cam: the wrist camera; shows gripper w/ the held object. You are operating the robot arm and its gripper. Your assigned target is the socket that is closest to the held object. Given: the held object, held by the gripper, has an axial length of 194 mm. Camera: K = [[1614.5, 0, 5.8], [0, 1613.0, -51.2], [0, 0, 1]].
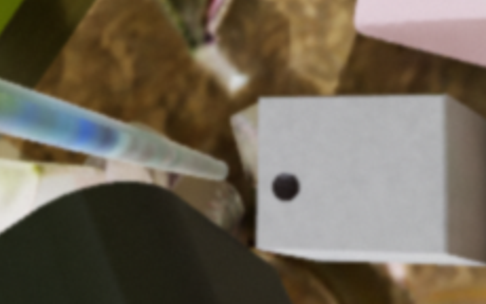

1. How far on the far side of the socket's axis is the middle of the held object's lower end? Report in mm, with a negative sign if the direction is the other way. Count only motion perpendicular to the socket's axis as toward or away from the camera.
-3
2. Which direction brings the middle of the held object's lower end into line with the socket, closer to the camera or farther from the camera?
farther
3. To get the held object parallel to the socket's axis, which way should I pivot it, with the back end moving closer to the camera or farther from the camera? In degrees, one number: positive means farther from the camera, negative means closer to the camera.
1
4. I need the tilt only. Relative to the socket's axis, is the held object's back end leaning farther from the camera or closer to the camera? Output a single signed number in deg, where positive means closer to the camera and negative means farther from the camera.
1
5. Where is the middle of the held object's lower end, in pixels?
(219, 170)
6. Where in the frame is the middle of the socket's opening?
(285, 186)
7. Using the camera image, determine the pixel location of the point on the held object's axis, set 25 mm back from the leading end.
(172, 158)
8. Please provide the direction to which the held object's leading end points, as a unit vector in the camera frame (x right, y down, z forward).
[0.44, 0.21, 0.87]
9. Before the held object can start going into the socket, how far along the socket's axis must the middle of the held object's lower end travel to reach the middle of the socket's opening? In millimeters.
50 mm
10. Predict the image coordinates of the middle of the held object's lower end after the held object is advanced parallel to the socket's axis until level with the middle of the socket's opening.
(298, 194)
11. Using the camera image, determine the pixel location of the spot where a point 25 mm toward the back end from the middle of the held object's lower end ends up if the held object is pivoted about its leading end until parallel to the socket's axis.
(170, 156)
